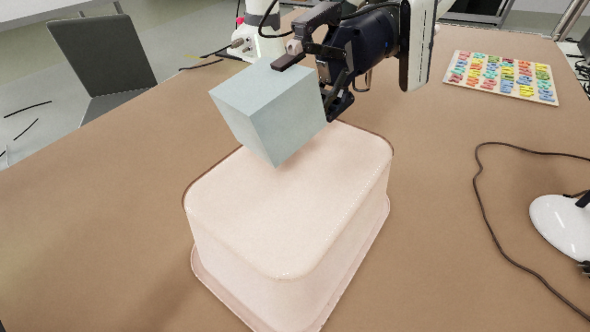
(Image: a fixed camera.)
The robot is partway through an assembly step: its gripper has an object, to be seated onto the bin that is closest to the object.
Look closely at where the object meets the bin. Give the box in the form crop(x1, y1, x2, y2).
crop(120, 0, 430, 310)
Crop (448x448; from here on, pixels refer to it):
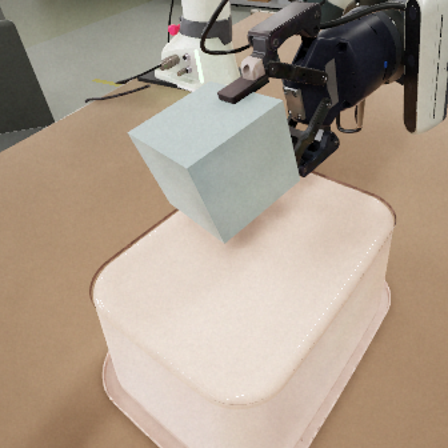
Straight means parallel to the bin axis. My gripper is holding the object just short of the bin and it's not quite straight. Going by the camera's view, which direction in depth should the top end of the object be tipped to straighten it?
Away from the camera
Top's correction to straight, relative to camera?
3.1° away from the camera.
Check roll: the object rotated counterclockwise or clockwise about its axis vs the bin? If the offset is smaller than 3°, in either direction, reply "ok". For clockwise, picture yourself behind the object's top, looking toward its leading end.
Clockwise
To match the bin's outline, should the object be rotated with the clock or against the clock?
against
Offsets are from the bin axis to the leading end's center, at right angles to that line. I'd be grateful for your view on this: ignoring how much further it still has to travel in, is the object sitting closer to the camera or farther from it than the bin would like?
farther
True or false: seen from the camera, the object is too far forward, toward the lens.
False
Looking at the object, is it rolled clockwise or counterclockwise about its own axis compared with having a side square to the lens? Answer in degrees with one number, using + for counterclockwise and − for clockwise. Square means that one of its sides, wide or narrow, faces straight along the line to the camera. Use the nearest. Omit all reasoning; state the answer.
24.6
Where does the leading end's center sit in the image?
(232, 192)
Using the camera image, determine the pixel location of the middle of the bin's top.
(255, 244)
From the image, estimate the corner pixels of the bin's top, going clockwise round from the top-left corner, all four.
(99, 284), (260, 161), (386, 210), (246, 393)
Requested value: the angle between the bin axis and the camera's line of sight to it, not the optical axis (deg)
45.1
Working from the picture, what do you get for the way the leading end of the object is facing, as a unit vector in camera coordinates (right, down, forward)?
[0.27, 0.64, 0.72]
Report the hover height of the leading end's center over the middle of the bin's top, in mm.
42.1
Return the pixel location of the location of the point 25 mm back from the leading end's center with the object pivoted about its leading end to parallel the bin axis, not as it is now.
(231, 169)
